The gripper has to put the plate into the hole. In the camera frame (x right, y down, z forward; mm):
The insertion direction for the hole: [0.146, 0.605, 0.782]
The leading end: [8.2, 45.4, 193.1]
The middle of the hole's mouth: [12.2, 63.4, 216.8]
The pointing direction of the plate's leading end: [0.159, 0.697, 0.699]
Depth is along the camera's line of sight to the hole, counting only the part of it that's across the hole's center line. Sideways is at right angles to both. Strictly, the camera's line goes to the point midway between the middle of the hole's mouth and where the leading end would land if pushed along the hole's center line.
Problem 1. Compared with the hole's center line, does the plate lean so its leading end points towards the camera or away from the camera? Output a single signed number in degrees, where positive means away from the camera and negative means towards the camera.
-7
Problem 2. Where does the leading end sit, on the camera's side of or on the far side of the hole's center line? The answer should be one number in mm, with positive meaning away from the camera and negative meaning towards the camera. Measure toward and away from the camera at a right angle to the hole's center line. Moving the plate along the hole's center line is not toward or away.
-0.3
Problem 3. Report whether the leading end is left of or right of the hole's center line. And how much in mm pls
right, 0.3 mm
